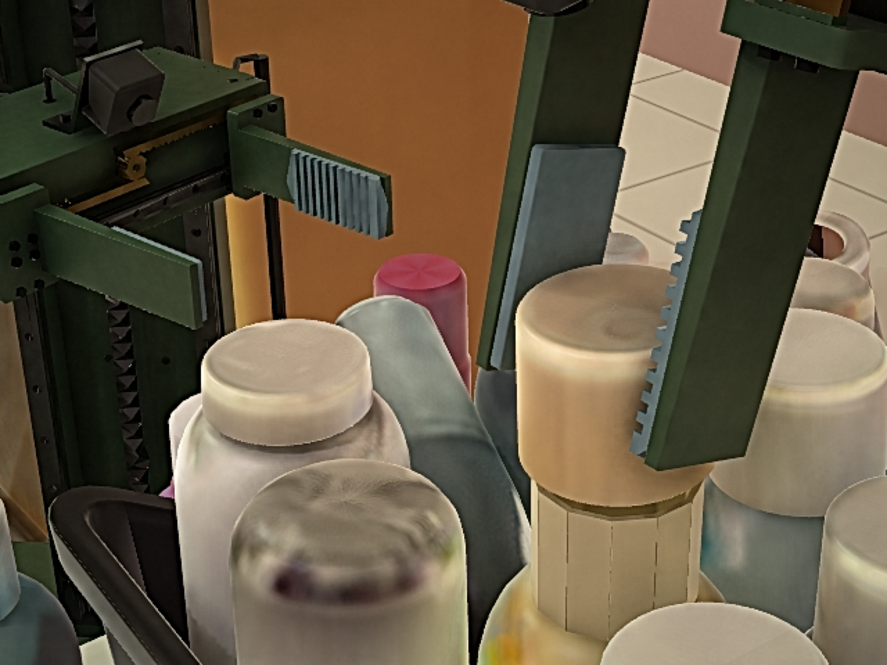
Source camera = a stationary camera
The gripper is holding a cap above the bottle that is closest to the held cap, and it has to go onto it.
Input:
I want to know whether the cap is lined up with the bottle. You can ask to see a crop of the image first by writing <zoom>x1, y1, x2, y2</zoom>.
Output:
<zoom>440, 230, 800, 590</zoom>
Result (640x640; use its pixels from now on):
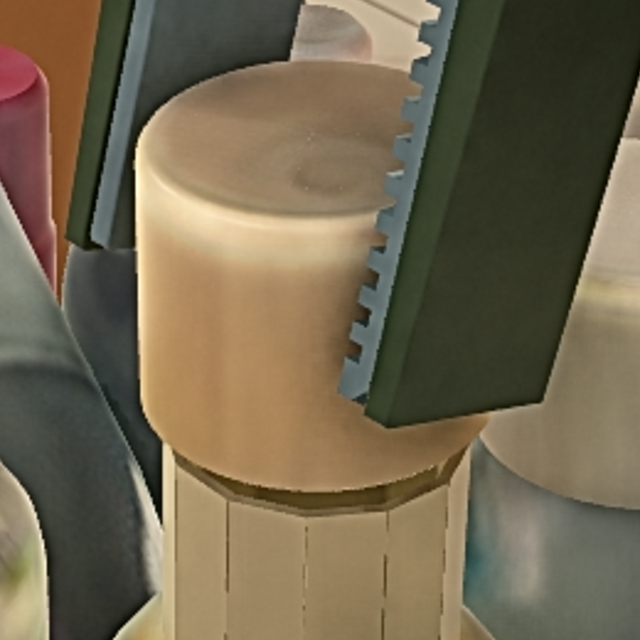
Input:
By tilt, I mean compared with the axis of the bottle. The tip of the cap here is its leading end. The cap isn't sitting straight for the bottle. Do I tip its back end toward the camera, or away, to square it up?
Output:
Away
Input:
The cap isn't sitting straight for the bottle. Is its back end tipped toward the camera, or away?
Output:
Toward
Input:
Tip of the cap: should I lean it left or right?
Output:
Left.
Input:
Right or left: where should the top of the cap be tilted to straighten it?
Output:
right
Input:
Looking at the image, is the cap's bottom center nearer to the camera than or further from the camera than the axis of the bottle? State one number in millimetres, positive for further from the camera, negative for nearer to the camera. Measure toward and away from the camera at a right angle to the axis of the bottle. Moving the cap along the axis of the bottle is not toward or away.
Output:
3.3
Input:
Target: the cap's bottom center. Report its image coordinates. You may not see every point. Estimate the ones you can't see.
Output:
(318, 390)
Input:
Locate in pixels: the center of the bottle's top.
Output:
(317, 431)
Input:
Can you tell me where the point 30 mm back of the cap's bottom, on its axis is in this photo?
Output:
(313, 155)
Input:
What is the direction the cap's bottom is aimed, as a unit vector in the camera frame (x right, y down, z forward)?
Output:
[0.07, 0.87, 0.49]
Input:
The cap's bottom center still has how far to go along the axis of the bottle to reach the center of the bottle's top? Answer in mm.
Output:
3.2 mm
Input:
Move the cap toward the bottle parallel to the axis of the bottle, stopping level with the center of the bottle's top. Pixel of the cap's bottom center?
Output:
(317, 414)
